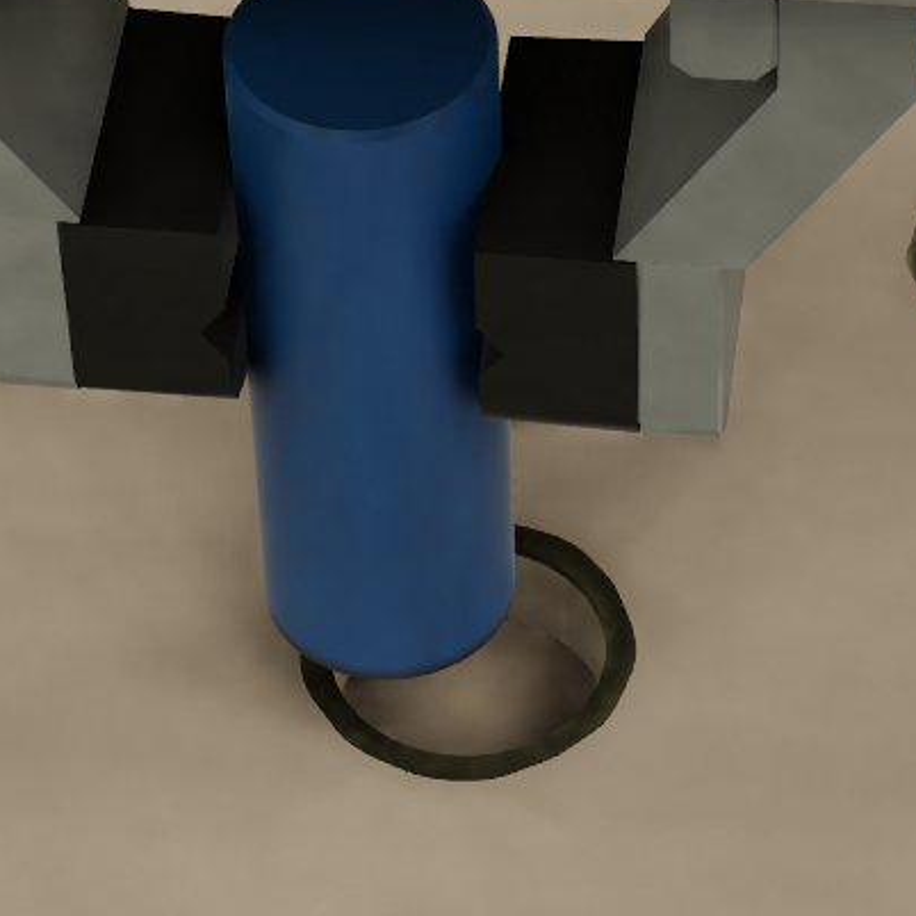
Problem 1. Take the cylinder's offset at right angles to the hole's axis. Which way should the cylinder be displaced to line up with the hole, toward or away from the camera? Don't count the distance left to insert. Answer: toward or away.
away

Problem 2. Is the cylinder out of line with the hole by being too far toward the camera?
Yes

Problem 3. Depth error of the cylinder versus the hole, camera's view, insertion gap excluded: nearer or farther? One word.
nearer

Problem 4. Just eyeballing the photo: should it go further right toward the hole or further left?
It should go further right.
